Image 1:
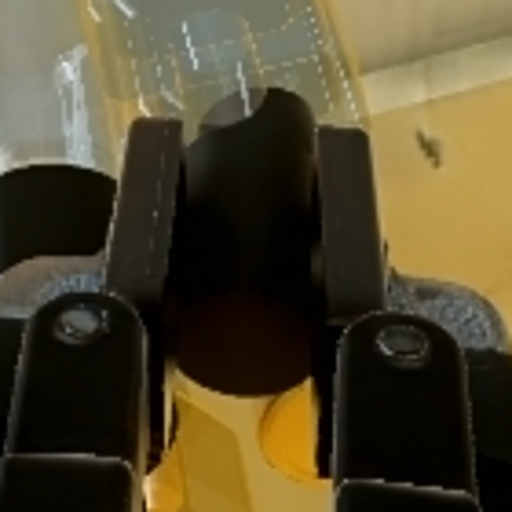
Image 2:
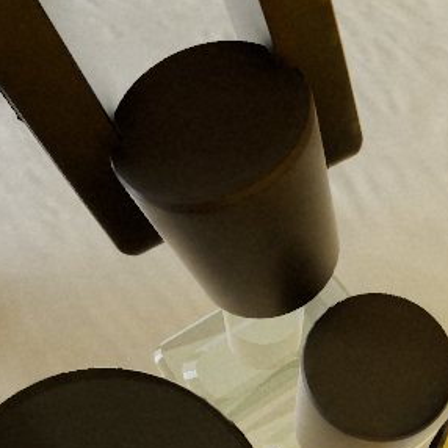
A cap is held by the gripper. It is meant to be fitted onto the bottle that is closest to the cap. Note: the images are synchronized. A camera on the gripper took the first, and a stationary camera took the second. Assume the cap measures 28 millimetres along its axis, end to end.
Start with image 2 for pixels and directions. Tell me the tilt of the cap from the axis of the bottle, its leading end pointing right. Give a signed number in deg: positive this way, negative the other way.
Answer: 10
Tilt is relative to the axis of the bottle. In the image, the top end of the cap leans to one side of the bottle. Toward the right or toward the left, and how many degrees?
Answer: Toward the left, 10°
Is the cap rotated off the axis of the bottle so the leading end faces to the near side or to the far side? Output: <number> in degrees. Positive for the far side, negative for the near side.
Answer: 5
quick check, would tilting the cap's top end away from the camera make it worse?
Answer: no
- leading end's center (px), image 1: (247, 178)
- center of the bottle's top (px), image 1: (223, 92)
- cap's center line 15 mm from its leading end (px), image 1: (245, 265)
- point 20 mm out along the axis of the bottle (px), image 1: (248, 194)
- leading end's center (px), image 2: (264, 247)
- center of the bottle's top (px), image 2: (263, 306)
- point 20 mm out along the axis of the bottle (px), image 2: (261, 235)
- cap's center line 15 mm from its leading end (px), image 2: (237, 185)
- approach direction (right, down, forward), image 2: [0.00, 0.45, 0.89]
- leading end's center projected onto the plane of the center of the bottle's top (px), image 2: (265, 305)
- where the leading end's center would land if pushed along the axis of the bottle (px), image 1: (225, 93)
